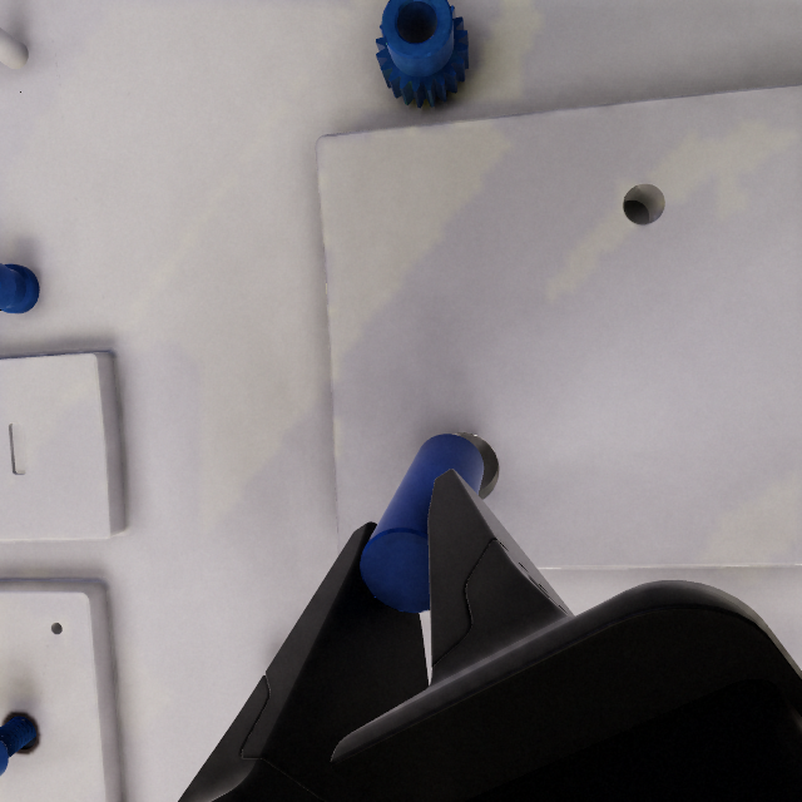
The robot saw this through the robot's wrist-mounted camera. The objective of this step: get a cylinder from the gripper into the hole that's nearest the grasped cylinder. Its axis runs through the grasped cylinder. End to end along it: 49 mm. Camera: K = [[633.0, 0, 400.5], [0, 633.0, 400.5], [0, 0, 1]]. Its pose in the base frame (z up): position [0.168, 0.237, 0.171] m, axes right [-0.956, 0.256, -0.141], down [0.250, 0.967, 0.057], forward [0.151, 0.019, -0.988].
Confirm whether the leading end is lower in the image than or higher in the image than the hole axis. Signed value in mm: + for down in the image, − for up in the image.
-1.5
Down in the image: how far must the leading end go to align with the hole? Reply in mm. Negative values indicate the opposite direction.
1.5
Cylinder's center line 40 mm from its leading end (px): (417, 545)
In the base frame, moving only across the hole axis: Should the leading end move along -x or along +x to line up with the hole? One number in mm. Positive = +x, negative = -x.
-2.2
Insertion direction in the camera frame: [0.14, -0.06, 0.99]
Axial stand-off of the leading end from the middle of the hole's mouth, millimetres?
Unclear when looking along the axis: roughly 0 to 15 mm. A side view would help.
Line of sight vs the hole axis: 10°
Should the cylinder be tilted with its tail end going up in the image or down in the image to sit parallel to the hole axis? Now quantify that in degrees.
Up, 12°
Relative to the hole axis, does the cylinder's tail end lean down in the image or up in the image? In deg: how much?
Down, 12°
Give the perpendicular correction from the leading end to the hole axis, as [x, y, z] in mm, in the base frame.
[-2.2, 2.1, 0.0]
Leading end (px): (450, 464)
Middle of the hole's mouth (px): (462, 469)
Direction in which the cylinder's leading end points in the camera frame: [0.22, -0.26, 0.94]
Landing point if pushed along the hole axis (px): (450, 463)
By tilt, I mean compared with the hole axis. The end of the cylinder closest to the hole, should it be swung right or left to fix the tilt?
It should be swung left.
